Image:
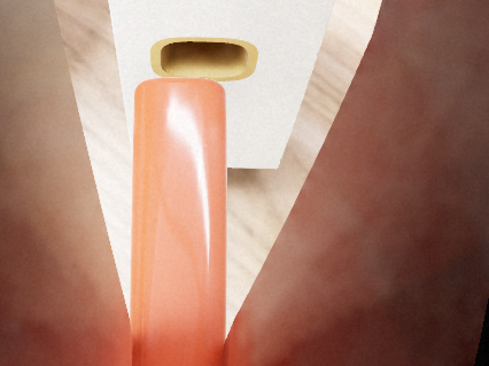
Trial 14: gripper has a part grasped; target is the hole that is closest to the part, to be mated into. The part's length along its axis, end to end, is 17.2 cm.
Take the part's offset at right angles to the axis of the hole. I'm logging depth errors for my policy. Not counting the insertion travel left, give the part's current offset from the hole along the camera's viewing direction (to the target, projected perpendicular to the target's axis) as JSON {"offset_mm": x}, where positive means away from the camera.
{"offset_mm": -3.8}
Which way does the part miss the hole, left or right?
left
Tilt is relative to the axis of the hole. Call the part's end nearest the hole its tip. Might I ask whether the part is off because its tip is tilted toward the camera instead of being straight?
No
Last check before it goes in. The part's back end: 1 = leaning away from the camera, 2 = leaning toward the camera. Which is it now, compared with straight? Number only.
2
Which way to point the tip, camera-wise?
Toward the camera.
